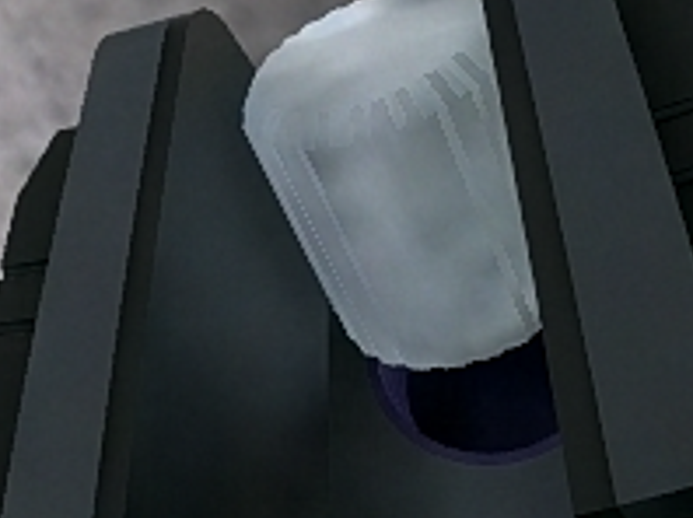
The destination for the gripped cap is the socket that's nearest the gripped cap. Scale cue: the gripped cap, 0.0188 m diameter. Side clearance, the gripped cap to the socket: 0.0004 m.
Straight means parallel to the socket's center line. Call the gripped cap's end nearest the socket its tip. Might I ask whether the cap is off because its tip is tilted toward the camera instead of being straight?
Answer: Yes
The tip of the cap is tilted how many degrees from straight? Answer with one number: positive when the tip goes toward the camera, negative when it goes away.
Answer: +31°
